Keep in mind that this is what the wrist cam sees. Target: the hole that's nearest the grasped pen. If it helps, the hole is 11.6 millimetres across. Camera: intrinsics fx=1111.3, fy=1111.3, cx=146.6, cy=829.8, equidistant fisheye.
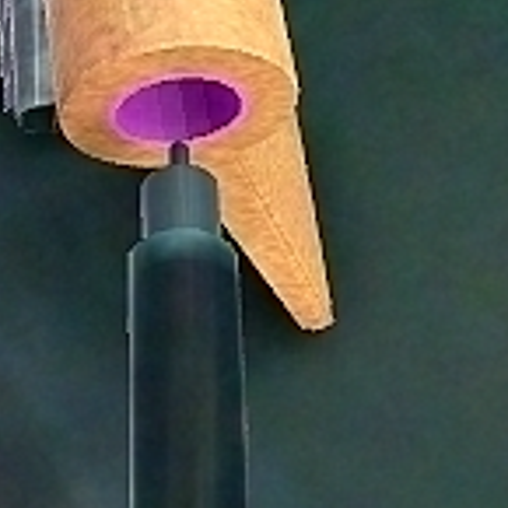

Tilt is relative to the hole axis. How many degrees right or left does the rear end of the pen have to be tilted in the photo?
5° right.

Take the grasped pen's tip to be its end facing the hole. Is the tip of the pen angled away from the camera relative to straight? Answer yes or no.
yes

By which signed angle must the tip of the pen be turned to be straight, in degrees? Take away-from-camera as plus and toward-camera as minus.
-12°
